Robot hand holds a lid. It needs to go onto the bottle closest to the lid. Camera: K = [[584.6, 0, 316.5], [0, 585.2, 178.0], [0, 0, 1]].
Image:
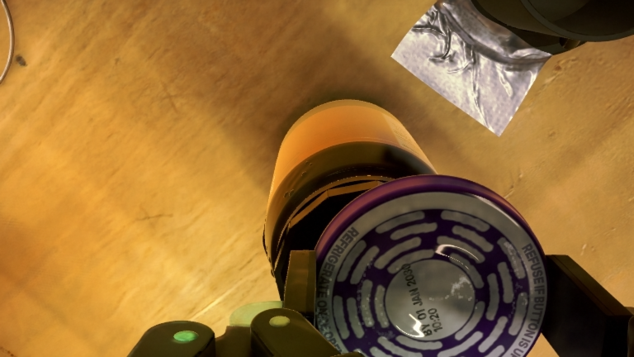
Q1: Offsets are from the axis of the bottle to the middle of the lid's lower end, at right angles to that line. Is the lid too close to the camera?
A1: Yes.
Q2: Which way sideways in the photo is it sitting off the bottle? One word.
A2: right
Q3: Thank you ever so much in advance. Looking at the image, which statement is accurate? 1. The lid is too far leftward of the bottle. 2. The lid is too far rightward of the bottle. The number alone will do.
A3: 2
